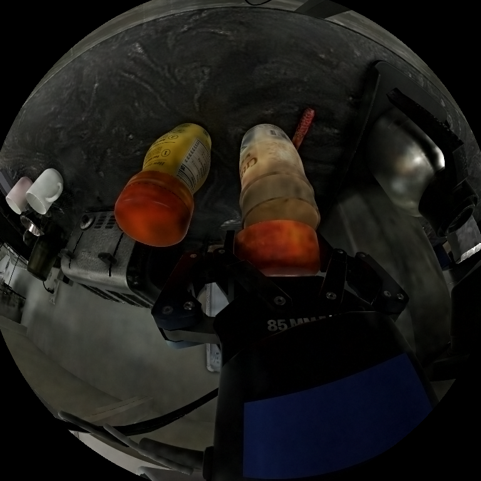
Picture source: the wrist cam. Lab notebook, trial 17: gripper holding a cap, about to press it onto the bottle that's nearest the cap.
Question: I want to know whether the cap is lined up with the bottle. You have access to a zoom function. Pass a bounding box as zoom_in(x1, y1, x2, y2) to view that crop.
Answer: zoom_in(200, 150, 380, 330)
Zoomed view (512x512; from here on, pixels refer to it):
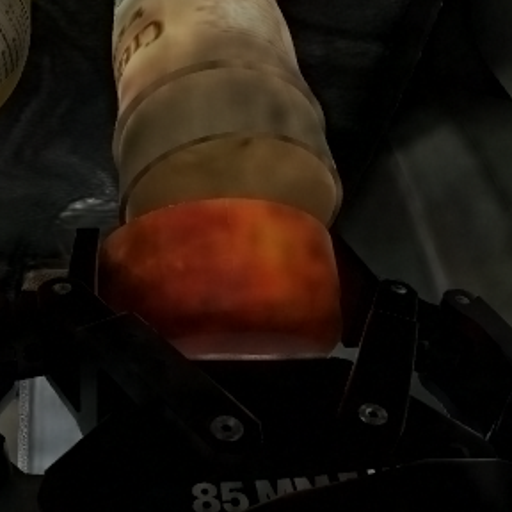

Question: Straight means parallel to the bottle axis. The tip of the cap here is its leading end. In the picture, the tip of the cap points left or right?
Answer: right

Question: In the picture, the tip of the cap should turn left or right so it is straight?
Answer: left

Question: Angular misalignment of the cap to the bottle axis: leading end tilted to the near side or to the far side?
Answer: Near side

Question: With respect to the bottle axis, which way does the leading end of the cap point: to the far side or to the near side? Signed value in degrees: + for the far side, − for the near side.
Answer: -7

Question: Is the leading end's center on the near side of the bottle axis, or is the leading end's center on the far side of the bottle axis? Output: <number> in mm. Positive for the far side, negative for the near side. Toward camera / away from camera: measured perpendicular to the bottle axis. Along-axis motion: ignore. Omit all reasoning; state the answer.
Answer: 12.9

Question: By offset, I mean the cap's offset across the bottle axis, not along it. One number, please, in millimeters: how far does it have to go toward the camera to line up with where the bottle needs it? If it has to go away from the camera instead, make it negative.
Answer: +12.9 mm
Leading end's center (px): (214, 262)
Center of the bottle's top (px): (232, 216)
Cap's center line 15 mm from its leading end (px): (217, 306)
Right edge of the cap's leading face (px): (330, 250)
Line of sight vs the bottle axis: 52 deg
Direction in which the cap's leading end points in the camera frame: [0.02, -0.89, 0.45]
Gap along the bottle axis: 7.5 mm
